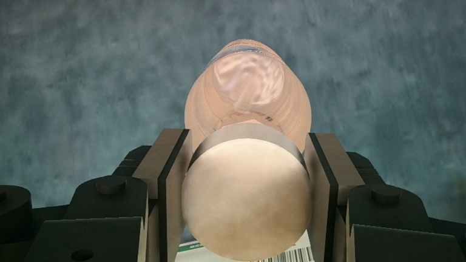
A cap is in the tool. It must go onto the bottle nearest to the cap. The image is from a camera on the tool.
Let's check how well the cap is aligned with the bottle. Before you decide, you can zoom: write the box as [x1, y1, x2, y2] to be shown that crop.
[130, 22, 370, 262]
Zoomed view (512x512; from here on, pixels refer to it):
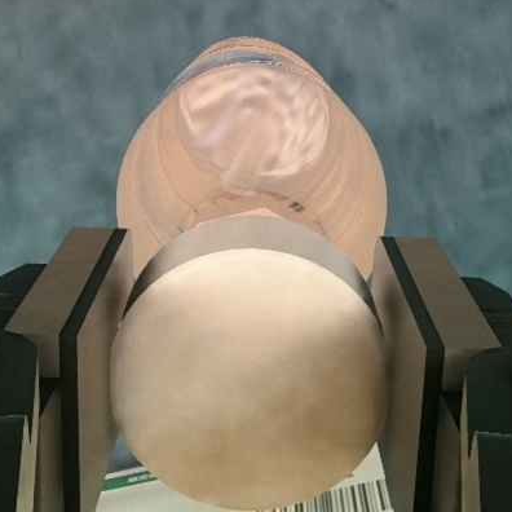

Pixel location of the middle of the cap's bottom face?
(250, 338)

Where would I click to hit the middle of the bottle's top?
(250, 293)

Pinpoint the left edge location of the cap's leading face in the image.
(122, 337)

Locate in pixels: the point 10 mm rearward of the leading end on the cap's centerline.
(249, 373)

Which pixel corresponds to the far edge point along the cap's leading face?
(249, 454)

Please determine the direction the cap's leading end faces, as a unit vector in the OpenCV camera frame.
[0.03, -0.28, 0.96]

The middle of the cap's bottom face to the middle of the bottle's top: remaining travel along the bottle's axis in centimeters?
2.45 cm

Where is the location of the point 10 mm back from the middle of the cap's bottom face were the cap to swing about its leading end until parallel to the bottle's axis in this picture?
(250, 368)

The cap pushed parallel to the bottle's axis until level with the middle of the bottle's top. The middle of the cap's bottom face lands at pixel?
(250, 282)

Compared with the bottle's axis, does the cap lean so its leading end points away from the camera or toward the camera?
Toward

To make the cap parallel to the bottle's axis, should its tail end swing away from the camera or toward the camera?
Toward

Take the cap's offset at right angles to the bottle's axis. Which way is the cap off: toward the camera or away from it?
Toward the camera, 1.6 mm.

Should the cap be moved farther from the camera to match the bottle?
Yes
